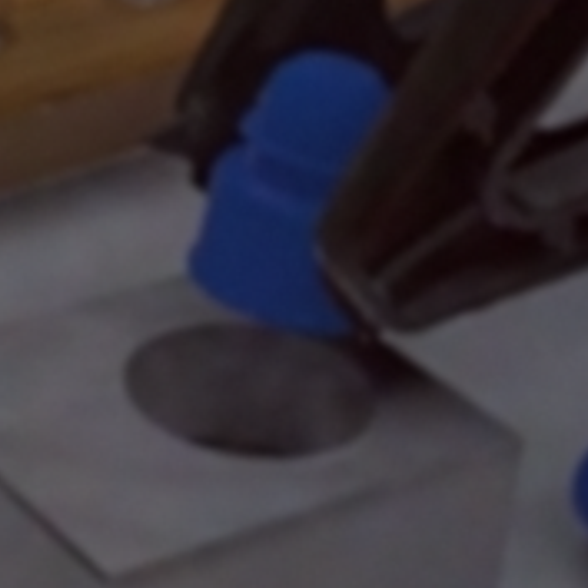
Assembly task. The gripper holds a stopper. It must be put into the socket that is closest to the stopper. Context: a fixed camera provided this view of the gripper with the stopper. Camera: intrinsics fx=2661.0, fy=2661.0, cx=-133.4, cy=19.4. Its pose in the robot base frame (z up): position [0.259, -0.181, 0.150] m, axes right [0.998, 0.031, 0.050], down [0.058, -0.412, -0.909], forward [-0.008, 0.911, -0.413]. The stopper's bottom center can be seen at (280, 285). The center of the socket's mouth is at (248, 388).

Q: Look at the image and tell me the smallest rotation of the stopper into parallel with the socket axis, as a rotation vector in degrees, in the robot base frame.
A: [4, -7, 0]
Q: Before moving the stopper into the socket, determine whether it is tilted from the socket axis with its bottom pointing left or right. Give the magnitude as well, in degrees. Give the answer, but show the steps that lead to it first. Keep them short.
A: Bottom at (280, 285)
20 mm back along its center line: (337, 69)
If it were straight, that would be at (308, 72)
The difference has a component of 28.8 px right
At about 12.45 px/mm, that's 28.8 / 12.45 = 2.3 mm
Its top leans asin(2.3 / 20) = 7° that way, so its bottom points left
=> left, 7°
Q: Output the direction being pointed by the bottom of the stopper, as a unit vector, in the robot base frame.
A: [-0.13, -0.06, -0.99]
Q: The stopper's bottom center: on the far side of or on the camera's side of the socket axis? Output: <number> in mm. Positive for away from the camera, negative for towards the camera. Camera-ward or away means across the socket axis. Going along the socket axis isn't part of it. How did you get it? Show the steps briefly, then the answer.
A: Bottom at (280, 285), socket at (248, 388)
Gap along the axis ≈ 7.4 mm
Pushed straight in, it lands at (270, 361)
Its miss has a component of 30.3 px away from the camera
Scale that way ≈ 6.14 px/mm
Offset = 30.3 / 6.14 = 4.9 mm
=> 4.9
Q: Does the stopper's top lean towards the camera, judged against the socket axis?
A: no
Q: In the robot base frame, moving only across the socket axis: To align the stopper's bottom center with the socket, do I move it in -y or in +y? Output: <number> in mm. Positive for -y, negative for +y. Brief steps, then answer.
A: Move right ≈ -1.5 mm, along [0.99, -0.17, 0.00]
Move away from the camera ≈ -4.9 mm, along [0.17, 0.99, 0.00]
y: -1.5 × -0.17 + -4.9 × 0.99 = -4.6 mm
=> 4.6
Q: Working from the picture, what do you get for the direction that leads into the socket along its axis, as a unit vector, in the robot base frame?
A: [0.00, 0.00, -1.00]
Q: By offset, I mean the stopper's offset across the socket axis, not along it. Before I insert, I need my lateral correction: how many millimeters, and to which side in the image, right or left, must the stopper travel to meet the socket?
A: 1.5 mm, left
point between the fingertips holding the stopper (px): (277, 221)
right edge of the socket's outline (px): (376, 407)
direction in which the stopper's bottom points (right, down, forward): [-0.18, 0.92, 0.35]
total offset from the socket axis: 5.2 mm
